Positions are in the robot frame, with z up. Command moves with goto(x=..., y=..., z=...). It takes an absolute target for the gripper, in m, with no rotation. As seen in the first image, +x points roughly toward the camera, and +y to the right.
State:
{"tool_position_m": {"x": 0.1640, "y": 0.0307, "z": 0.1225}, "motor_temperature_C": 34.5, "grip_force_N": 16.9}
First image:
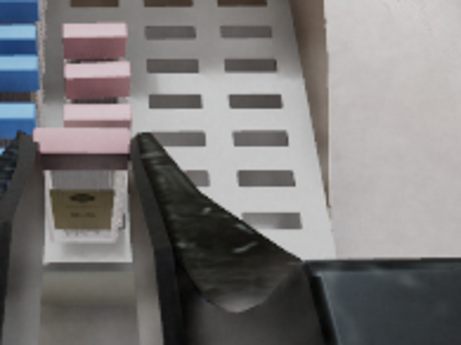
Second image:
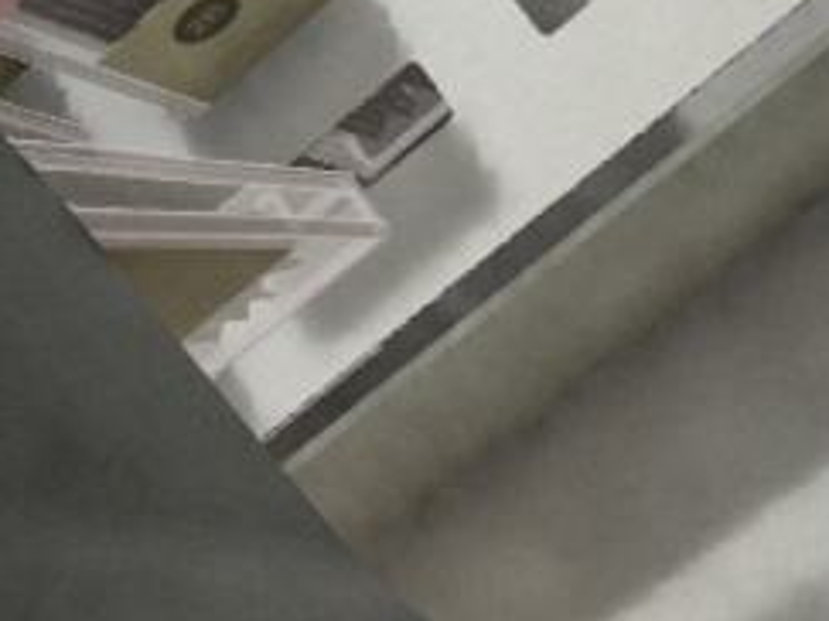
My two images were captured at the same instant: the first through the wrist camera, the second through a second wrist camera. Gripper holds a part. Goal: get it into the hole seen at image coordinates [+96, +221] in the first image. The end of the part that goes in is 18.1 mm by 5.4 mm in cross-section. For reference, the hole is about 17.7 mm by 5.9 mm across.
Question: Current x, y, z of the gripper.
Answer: {"x": 0.1640, "y": 0.0307, "z": 0.1225}
